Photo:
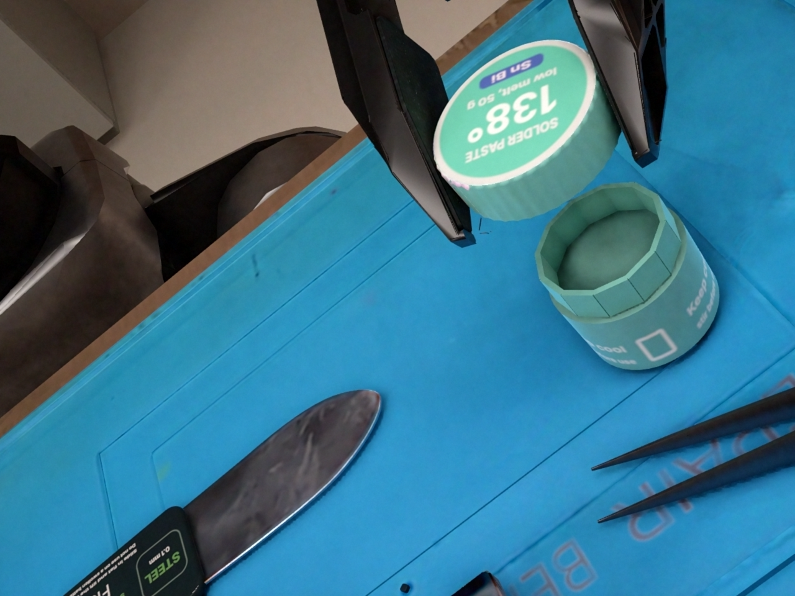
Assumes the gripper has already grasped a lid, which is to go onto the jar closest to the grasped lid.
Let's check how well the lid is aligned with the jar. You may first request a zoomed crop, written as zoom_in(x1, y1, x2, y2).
zoom_in(380, 0, 760, 380)
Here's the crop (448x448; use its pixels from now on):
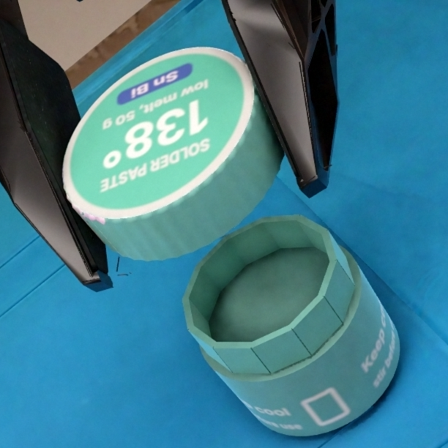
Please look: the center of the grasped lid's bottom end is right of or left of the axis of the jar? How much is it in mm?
1.3 mm right
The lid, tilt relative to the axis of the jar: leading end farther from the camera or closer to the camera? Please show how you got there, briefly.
If it were straight, the lid would be seen about 53° from end-on
It's seen about 51° from end-on
Its top leans 53 - 51 = 2° closer to the camera, so its leading end points farther from the camera
Answer: farther
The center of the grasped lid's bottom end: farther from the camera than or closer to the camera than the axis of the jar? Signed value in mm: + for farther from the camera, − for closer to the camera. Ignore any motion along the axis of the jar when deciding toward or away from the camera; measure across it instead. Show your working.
Leading end at [187, 173], jar at [257, 280]
Gap along the axis ≈ 32.5 mm
Pushed straight on, it lands at [268, 283]
Its miss has a component of 8.7 px closer to the camera
Scale that way ≈ 3.56 px/mm
Offset = 8.7 / 3.56 = 2.4 mm
Answer: -2.4
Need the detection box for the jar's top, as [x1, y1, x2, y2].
[182, 215, 336, 348]
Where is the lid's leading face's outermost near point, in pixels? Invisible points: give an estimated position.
[231, 232]
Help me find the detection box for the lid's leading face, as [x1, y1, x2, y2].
[95, 89, 287, 262]
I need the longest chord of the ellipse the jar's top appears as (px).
172
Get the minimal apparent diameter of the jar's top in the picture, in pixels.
114
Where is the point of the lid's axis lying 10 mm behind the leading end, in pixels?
[160, 138]
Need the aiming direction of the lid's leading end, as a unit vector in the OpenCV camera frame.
[0.54, 0.53, 0.65]
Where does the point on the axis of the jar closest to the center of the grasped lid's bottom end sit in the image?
[176, 171]
